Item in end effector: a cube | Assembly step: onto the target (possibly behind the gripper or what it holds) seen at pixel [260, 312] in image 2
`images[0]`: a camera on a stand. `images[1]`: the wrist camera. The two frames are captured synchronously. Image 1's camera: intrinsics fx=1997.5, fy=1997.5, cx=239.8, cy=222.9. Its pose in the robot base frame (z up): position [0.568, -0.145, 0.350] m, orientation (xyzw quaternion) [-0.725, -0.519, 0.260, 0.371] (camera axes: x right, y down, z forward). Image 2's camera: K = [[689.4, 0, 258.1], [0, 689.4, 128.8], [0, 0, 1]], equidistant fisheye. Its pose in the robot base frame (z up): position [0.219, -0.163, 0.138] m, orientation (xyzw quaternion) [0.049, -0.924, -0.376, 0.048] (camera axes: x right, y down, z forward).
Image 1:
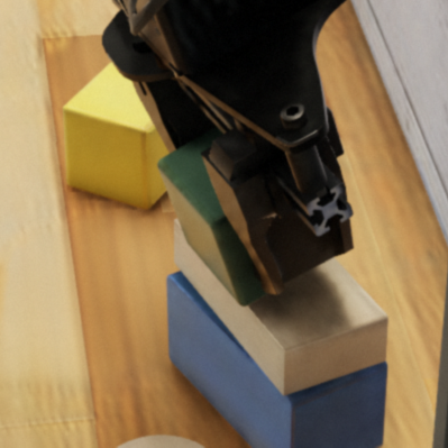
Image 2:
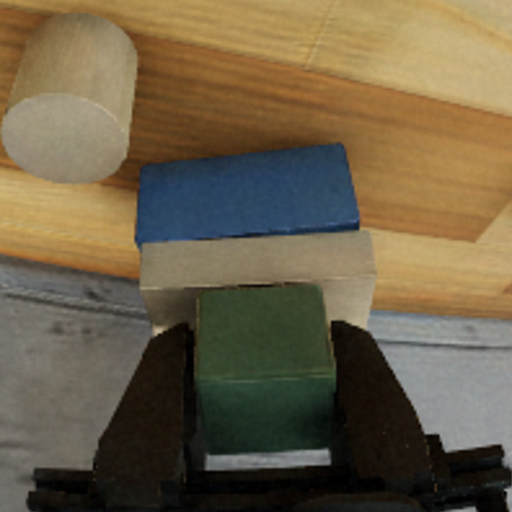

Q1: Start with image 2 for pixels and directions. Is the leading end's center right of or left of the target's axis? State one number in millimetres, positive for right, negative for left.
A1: 0.3
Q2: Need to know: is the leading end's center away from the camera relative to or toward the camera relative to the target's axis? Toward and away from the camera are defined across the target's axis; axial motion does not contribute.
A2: toward
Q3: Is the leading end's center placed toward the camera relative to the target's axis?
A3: yes
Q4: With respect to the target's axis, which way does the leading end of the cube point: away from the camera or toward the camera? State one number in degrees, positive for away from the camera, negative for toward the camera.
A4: 18
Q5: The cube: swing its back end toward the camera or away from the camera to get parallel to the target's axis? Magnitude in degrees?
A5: away, 18°
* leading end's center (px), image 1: (264, 247)
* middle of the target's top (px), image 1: (277, 265)
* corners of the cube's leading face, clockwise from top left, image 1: (186, 244), (284, 186), (344, 250), (243, 311)
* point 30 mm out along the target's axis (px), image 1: (280, 167)
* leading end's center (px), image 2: (262, 328)
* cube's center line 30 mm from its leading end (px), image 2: (267, 417)
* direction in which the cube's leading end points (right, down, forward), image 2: [-0.04, -0.45, 0.89]
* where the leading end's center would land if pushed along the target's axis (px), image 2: (260, 305)
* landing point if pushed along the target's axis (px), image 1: (263, 268)
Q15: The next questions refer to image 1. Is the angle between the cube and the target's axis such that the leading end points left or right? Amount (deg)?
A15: right, 15°
